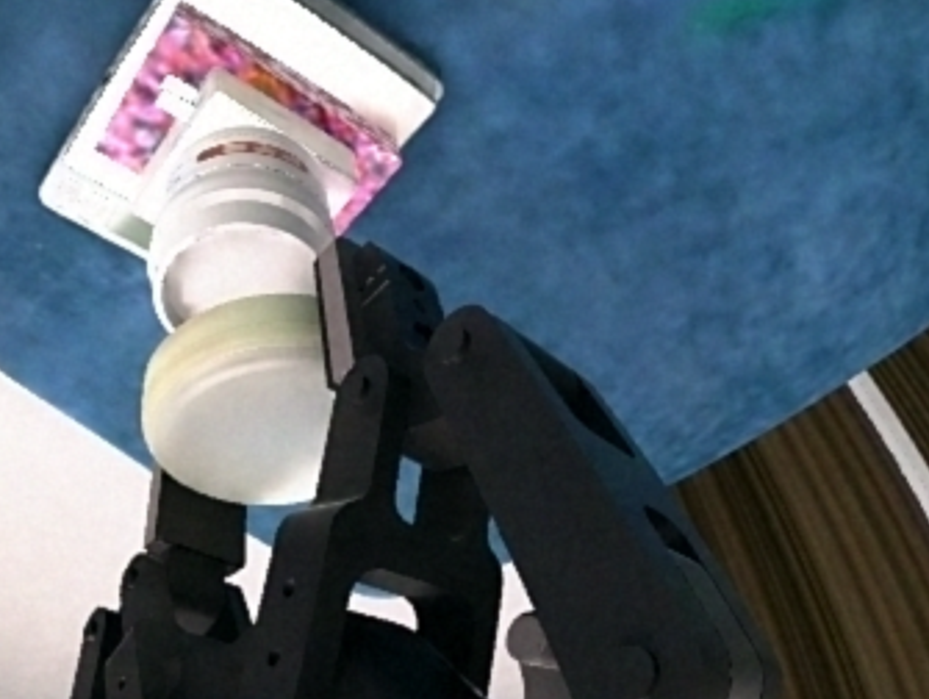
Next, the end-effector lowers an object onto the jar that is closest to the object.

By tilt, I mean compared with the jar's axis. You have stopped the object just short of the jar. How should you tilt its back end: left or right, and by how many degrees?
Left, 3.4°

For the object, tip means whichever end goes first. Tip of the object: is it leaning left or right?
Left.

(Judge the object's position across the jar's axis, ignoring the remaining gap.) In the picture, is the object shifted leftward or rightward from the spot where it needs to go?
It's shifted rightward.

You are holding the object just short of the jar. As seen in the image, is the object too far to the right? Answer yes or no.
Yes

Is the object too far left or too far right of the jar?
right

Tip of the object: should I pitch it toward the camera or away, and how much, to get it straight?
Away, 2.4°
